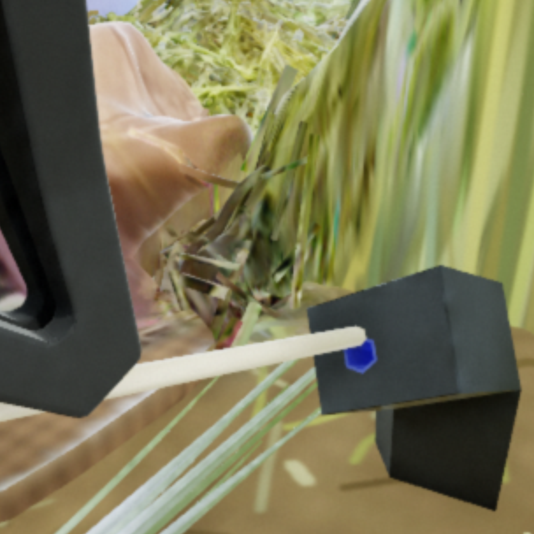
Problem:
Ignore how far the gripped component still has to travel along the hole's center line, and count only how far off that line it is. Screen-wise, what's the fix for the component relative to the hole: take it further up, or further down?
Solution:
Take it further down on the screen.

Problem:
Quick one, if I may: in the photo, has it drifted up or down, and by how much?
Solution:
Up, 4.5 mm

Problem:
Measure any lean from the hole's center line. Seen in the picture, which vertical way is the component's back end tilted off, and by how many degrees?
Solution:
Down, 9.3°

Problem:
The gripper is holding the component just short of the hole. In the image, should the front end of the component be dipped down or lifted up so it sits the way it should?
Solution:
down

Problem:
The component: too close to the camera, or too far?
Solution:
Too close

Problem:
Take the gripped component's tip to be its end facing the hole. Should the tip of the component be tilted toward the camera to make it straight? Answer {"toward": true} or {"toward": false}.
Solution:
{"toward": false}

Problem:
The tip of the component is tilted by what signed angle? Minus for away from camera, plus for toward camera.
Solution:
+3.4°

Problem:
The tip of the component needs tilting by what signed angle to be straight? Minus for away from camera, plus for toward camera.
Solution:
-3.4°
